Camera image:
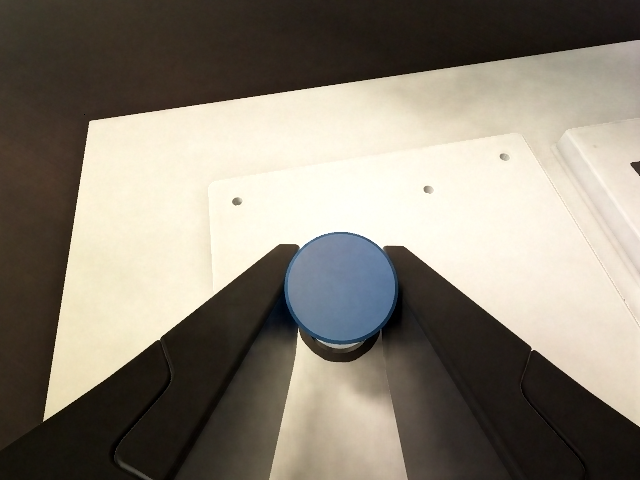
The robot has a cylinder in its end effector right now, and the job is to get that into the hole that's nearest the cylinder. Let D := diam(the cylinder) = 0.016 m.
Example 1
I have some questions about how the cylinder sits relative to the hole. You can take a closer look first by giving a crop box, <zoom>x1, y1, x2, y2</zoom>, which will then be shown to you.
<zoom>170, 120, 460, 410</zoom>
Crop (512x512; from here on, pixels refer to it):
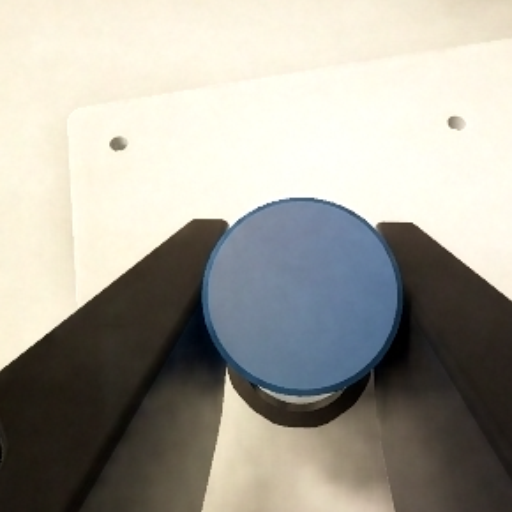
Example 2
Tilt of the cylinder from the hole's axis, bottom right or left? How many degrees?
0°
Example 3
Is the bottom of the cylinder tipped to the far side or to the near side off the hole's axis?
far side
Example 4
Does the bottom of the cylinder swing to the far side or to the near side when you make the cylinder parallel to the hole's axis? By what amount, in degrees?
near side, 14°
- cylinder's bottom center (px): (299, 347)
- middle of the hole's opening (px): (298, 354)
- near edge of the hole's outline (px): (295, 412)
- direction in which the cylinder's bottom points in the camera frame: [0.04, 0.28, 0.96]
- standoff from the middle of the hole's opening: 3.0 mm
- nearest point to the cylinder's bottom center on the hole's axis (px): (299, 348)
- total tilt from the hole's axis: 14°
